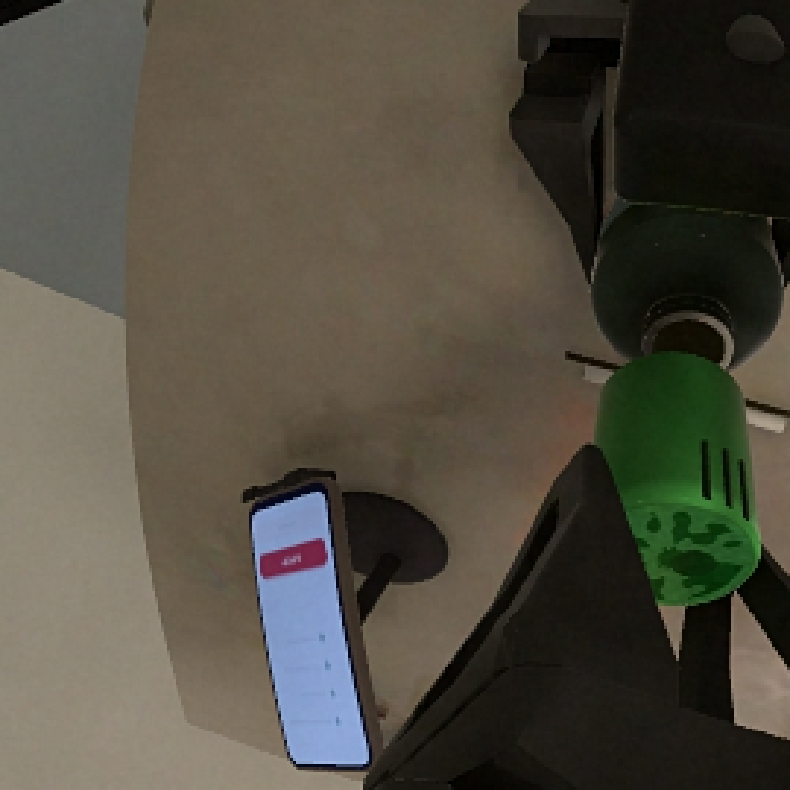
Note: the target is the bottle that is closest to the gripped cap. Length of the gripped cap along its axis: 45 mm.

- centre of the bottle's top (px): (688, 351)
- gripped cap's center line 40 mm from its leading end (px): (670, 539)
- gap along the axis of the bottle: 0.0276 m
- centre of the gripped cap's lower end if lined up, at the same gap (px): (689, 416)

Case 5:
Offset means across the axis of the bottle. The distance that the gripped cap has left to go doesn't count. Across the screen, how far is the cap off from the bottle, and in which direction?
4.5 mm to the left

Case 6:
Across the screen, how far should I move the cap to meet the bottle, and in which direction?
4.5 mm to the right

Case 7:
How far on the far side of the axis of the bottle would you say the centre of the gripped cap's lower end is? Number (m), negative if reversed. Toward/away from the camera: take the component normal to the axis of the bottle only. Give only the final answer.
-0.0019
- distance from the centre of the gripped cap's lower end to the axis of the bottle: 0.0048 m
